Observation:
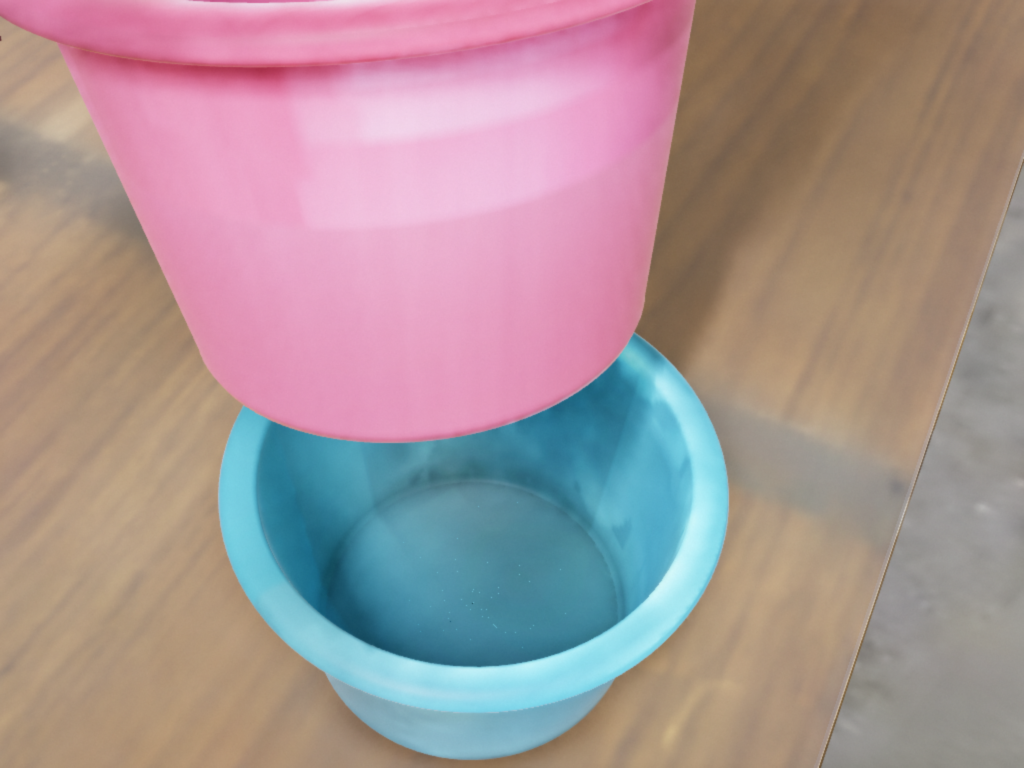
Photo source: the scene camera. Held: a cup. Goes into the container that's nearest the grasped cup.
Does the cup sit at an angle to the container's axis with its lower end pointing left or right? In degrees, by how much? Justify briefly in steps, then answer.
Lower end at (422, 303)
30 mm back along its center line: (391, 59)
If it were straight, that would be at (415, 92)
The difference has a component of 26.5 px left
At about 10.04 px/mm, that's 26.5 / 10.04 = 2.6 mm
Its top leans asin(2.6 / 30) = 5° that way, so its lower end points right
Answer: 5° right
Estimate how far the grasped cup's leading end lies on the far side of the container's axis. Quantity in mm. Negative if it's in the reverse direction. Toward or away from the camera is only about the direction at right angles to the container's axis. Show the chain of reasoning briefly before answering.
Lower end at (422, 303), container at (476, 460)
Gap along the axis ≈ 37.1 mm
Pushed straight in, it lands at (428, 478)
Its miss has a component of 17.3 px to the near side
Scale that way ≈ 5.64 px/mm
Offset = 17.3 / 5.64 = 3.1 mm
Answer: -3.1
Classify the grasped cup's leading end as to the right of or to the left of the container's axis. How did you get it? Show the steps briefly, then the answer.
Lower end at (422, 303), container at (476, 460)
Gap along the axis ≈ 37.1 mm
Pushed straight in, it lands at (428, 478)
Its miss has a component of 47.7 px left
Scale that way ≈ 6.84 px/mm
Offset = 47.7 / 6.84 = 7.0 mm
Answer: Left
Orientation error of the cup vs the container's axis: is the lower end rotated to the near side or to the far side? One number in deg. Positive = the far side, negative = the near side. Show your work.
Lower end at (422, 303)
30 mm back along its center line: (391, 59)
If it were straight, that would be at (415, 92)
The difference has a component of 41.0 px to the far side
At about 6.01 px/mm, that's 41.0 / 6.01 = 6.8 mm
Its top leans asin(6.8 / 30) = 13° that way, so its lower end points to the near side
Answer: -13
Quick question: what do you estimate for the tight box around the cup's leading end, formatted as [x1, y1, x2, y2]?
[200, 197, 643, 449]
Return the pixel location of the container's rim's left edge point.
(254, 462)
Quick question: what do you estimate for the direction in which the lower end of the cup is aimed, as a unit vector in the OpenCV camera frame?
[0.06, 0.79, 0.62]
